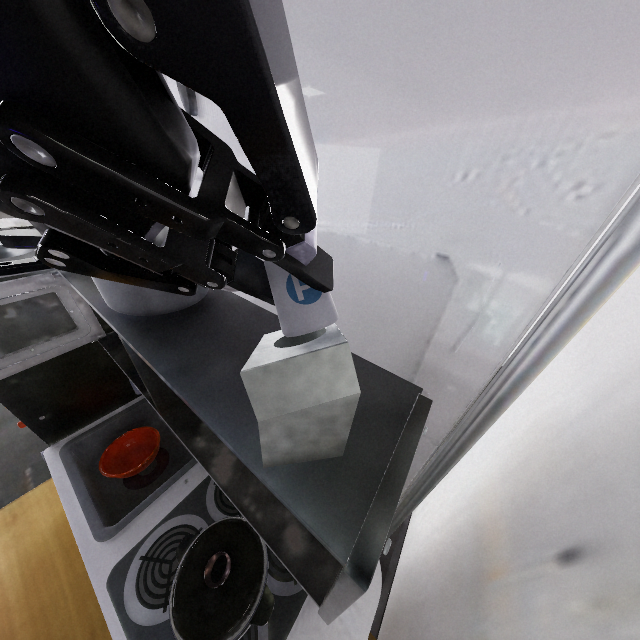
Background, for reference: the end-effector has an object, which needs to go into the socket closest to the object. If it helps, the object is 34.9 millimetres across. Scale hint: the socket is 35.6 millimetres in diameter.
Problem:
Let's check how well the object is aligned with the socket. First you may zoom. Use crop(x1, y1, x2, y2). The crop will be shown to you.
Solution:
crop(230, 250, 410, 430)
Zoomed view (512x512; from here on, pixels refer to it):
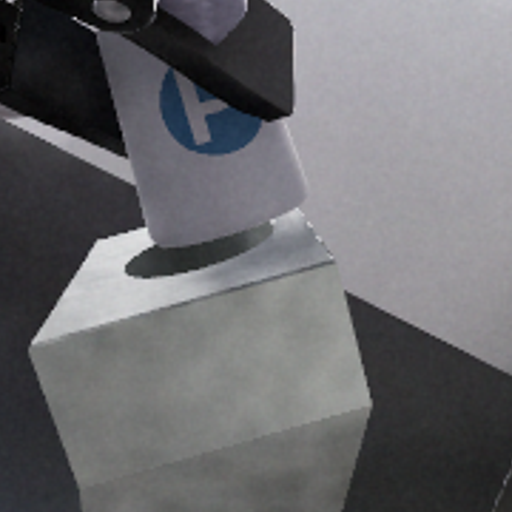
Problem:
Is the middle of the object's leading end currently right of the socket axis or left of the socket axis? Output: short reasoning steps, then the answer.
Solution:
Leading end at (233, 224), socket at (199, 246)
Gap along the axis ≈ 5.5 mm
Pushed straight in, it lands at (240, 248)
Its miss has a component of 38.8 px right
Scale that way ≈ 4.53 px/mm
Offset = 38.8 / 4.53 = 8.6 mm
Answer: right
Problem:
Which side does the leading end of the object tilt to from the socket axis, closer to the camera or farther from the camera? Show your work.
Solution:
If it were straight, the object would be seen about 76° from end-on
It's seen about 83° from end-on
Its tail end leans 83 - 76 = 7° farther from the camera, so its leading end points closer to the camera
Answer: closer
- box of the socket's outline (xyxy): [123, 219, 274, 278]
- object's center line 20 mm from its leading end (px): (205, 133)
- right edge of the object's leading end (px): (309, 199)
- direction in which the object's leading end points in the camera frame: [0.30, 0.95, 0.09]
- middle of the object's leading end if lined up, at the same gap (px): (192, 223)
